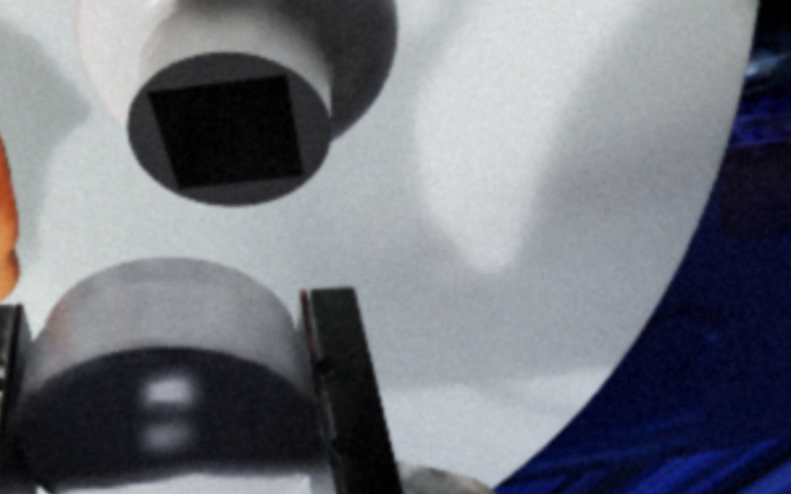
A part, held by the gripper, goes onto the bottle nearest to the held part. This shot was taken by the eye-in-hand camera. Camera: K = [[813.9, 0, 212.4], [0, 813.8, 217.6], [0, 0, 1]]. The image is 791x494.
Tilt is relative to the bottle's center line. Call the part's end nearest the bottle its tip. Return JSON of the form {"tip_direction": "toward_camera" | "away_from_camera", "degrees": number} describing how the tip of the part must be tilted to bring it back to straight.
{"tip_direction": "toward_camera", "degrees": 8}
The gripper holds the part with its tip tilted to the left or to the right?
The tip is tilted to the left.
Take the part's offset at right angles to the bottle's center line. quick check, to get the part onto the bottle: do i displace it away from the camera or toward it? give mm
toward the camera, 14.2 mm
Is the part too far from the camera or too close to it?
Too far from the camera, by 14.2 mm.
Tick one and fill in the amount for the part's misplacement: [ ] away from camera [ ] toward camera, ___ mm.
Away from camera, 14.2 mm
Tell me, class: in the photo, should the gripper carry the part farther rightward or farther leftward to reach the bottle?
It should carry it farther rightward.
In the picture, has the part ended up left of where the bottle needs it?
Yes
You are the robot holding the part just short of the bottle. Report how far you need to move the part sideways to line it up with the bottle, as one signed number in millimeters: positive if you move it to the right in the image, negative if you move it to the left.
+5.7 mm
